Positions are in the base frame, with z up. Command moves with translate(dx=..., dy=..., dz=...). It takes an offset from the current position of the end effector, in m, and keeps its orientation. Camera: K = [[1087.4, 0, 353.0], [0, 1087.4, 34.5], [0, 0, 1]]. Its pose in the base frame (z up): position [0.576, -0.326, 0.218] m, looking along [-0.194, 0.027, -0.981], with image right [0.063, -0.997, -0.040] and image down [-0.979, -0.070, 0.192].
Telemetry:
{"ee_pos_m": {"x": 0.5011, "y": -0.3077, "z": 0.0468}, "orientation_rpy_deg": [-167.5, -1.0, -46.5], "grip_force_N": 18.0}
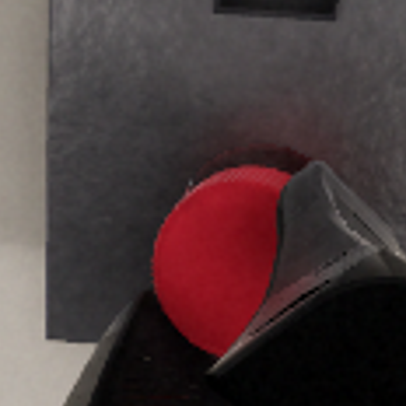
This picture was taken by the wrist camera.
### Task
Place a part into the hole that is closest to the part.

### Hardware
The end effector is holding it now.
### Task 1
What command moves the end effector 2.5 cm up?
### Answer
translate(dx=0.0000, dy=0.0000, dz=0.0250)
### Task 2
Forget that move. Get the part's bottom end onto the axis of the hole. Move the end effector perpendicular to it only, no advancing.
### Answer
translate(dx=0.0004, dy=-0.0001, dz=0.0000)
